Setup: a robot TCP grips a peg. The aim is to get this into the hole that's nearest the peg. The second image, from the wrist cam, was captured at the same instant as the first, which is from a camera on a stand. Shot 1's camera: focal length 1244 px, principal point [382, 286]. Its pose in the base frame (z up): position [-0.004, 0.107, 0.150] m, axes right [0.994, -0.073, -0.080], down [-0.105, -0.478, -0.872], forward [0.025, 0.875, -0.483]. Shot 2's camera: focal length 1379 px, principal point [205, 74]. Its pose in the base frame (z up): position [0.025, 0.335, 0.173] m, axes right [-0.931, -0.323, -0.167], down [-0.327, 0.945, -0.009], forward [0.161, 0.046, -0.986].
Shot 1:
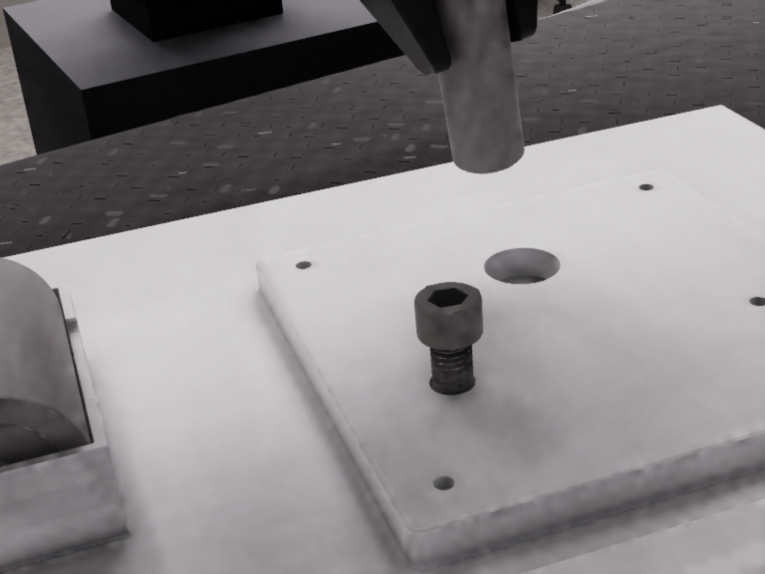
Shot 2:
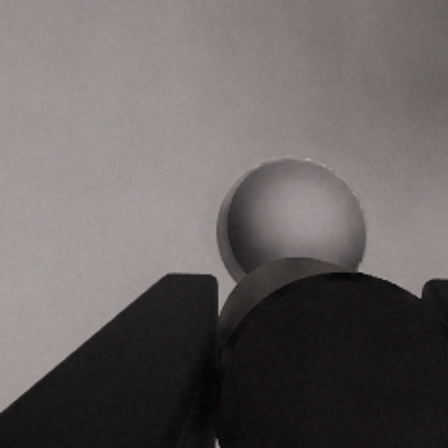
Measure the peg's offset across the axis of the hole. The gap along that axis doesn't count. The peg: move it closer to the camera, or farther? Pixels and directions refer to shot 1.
Closer
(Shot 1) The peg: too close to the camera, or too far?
Too far
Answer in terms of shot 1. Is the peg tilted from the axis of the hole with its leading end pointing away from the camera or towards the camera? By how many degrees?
Away, 9°
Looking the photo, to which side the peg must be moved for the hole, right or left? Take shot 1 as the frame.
Right
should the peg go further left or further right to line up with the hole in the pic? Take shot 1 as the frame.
further right
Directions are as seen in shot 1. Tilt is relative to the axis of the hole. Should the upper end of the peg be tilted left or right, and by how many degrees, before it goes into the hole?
Right, 5 degrees
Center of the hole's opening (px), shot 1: [522, 265]
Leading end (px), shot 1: [488, 154]
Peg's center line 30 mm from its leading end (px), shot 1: [470, 34]
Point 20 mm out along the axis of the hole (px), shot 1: [519, 185]
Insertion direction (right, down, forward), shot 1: [0.08, 0.87, 0.48]
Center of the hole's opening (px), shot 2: [291, 232]
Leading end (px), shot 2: [298, 340]
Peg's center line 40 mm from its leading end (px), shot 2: [331, 387]
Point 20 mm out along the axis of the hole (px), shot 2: [270, 253]
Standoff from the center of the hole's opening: 25 mm
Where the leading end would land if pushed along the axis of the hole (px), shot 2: [320, 300]
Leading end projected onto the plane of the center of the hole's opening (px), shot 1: [492, 255]
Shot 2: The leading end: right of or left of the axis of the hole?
Right
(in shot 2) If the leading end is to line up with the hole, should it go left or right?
Left
